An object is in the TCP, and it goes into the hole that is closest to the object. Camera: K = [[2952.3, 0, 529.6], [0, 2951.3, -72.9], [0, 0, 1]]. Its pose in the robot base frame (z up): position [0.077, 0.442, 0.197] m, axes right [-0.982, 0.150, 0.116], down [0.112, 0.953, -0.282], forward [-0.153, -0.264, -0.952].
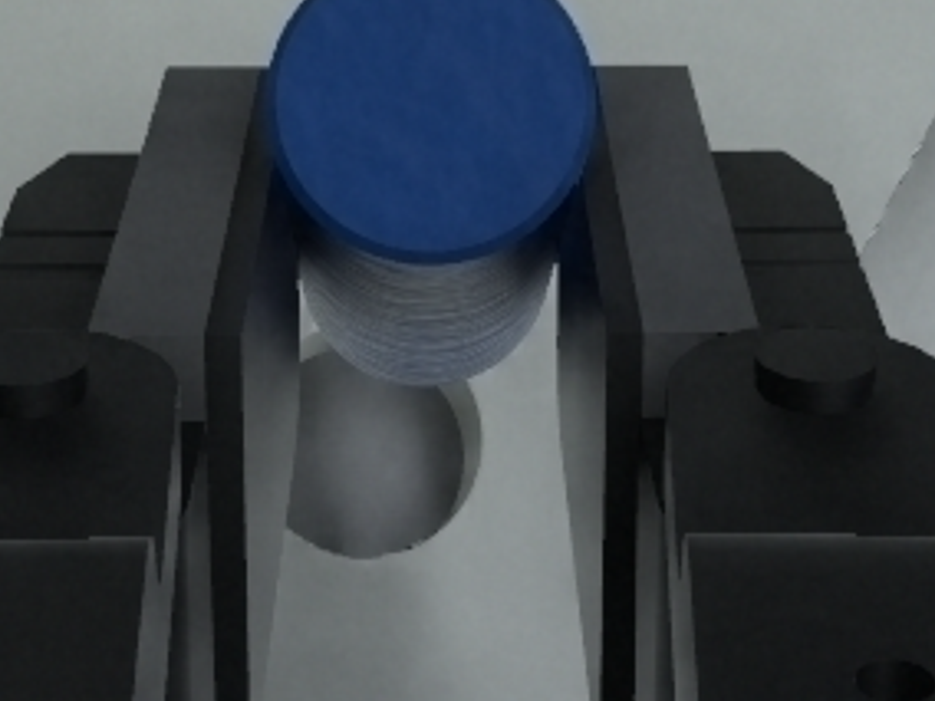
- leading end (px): (425, 262)
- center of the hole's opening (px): (364, 438)
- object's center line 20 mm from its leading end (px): (427, 205)
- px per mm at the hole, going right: 13.8
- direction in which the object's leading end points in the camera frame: [-0.04, 0.27, 0.96]
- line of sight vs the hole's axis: 8°
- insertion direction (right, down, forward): [-0.12, 0.28, 0.95]
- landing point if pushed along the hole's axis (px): (391, 334)

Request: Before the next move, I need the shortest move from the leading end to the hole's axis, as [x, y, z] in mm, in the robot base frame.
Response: [2.9, 7.2, 0.0]

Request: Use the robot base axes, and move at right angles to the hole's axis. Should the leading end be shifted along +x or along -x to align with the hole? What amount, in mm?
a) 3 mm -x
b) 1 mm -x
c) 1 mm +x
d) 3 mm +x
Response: d

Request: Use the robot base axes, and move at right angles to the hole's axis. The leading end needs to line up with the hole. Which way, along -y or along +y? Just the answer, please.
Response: +y

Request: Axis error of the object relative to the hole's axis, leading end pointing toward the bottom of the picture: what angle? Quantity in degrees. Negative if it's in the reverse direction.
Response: -1

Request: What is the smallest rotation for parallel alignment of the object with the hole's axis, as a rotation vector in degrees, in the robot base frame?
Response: [0, -4, 0]

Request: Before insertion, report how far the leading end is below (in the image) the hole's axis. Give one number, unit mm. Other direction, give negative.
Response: -8

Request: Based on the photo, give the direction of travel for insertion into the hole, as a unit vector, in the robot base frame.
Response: [0.00, 0.00, -1.00]
